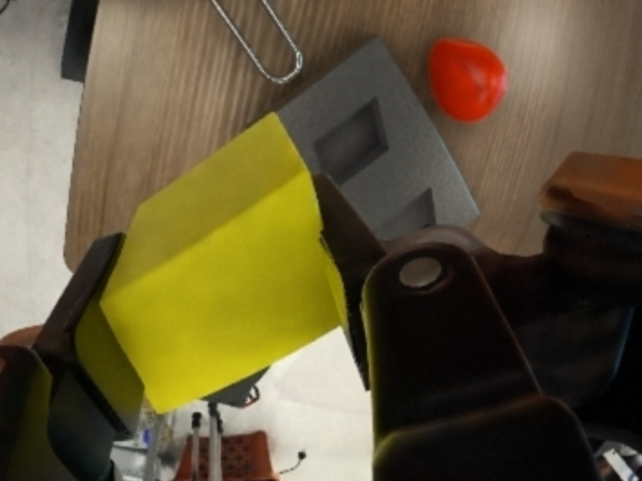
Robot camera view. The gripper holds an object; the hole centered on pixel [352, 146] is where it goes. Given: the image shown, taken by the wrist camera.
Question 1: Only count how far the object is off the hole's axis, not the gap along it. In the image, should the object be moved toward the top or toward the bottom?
Bottom
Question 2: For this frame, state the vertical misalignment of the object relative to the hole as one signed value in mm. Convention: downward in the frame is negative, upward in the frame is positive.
+13.7 mm
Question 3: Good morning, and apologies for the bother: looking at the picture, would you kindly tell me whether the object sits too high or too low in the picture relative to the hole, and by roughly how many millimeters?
Too high, by 13.7 mm
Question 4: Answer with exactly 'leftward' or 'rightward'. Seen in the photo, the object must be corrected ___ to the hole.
rightward
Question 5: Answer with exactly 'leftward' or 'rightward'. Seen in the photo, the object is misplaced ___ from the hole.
leftward
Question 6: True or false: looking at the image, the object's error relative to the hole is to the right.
False
